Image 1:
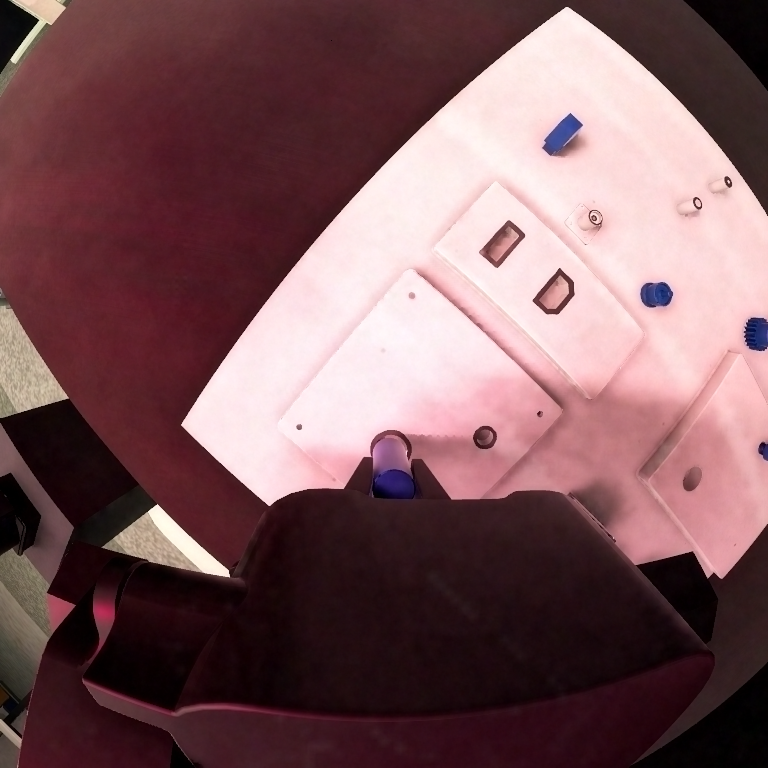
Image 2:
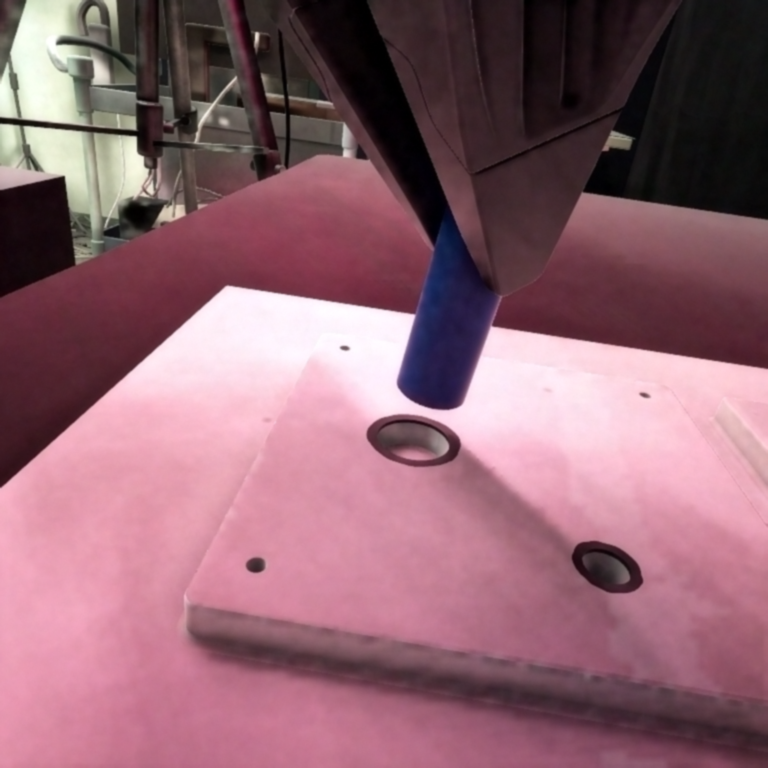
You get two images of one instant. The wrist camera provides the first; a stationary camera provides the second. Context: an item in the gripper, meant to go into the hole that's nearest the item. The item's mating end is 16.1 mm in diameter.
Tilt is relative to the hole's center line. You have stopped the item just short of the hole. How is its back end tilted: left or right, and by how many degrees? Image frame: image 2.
Right, 7°

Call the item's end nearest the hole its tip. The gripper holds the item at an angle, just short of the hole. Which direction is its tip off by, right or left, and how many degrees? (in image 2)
Left, 7 degrees

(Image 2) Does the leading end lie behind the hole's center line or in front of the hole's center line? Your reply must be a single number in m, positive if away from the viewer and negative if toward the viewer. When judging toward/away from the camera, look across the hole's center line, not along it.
0.0020

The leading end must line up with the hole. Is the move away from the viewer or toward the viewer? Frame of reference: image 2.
toward
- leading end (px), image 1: [389, 453]
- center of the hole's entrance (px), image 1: [390, 450]
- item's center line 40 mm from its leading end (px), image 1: [392, 480]
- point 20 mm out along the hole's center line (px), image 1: [388, 464]
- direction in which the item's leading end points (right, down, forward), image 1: [-0.02, -0.09, 1.00]
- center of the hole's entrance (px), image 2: [413, 438]
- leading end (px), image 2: [430, 391]
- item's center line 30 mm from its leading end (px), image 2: [470, 267]
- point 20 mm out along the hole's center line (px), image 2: [426, 362]
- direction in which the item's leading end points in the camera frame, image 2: [-0.23, 0.84, 0.49]
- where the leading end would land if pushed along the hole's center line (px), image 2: [422, 435]
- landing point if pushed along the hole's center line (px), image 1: [390, 445]

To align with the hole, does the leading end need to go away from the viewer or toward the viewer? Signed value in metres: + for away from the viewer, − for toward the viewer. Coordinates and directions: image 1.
0.0026

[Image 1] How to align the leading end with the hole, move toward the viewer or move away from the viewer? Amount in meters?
away, 0.0026 m
